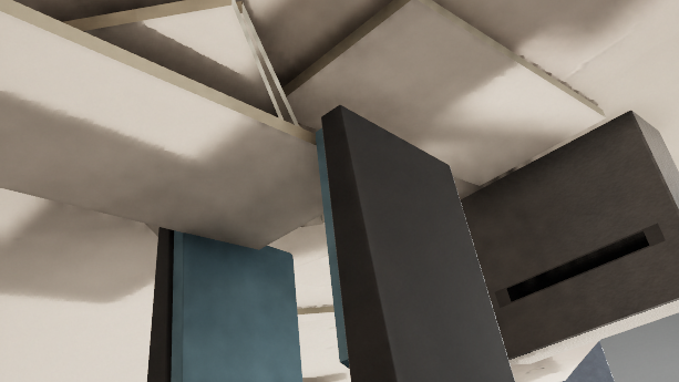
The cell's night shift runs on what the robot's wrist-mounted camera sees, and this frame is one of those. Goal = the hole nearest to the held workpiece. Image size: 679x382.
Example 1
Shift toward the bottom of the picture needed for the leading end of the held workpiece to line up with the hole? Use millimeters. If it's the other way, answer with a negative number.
+1
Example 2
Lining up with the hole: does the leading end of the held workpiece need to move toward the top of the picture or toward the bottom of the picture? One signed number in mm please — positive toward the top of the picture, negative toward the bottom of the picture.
-1
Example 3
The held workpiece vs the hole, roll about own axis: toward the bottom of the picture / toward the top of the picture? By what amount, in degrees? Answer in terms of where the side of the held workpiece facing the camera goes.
down, 0.6°
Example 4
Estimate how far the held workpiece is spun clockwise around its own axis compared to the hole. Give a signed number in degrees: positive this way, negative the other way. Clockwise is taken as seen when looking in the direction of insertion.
+0.6
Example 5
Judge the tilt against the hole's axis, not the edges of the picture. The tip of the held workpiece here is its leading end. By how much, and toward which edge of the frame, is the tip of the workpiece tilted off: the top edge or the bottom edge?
4.5° toward the bottom edge
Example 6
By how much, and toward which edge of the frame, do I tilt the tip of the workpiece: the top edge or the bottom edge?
4.5° toward the top edge
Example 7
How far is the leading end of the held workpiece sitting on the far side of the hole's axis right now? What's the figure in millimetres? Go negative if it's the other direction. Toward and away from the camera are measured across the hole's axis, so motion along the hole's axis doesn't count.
+24
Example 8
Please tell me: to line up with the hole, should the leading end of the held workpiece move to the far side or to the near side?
near side
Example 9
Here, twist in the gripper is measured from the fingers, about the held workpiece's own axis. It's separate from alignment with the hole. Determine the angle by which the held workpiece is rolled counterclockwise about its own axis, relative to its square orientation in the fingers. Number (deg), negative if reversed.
+0.5
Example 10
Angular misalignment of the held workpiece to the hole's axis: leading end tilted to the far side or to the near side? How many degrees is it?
near side, 1.5°
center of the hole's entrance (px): (573, 268)
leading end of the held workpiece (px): (317, 211)
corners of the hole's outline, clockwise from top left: (506, 288), (643, 230), (649, 245), (511, 301)
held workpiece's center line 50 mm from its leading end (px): (77, 132)
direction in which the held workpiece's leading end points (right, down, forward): [0.65, 0.25, 0.71]
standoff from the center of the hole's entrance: 67 mm
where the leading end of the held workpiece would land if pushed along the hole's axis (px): (489, 247)
